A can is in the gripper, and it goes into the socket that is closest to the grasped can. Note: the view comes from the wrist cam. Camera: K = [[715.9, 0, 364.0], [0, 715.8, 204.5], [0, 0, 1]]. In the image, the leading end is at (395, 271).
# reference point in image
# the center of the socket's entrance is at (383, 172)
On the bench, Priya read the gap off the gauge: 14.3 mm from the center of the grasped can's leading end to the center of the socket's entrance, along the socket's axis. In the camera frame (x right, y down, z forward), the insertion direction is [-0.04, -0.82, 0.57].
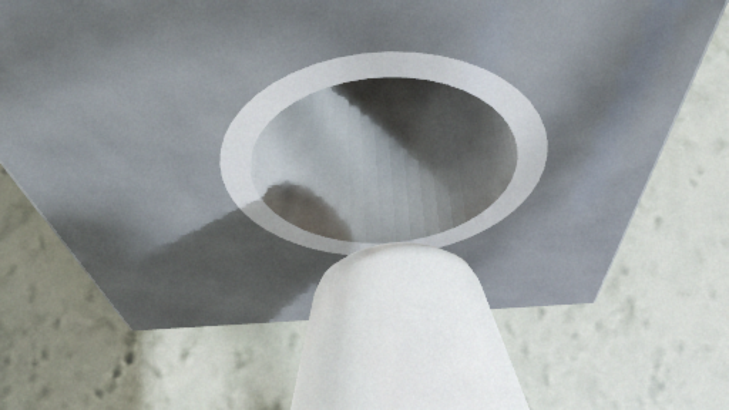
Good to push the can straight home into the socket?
Yes. It's lined up and straight, so slide it straight in.
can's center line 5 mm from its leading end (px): (398, 311)
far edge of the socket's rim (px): (388, 242)
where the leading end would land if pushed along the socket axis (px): (388, 170)
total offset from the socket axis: 1 mm
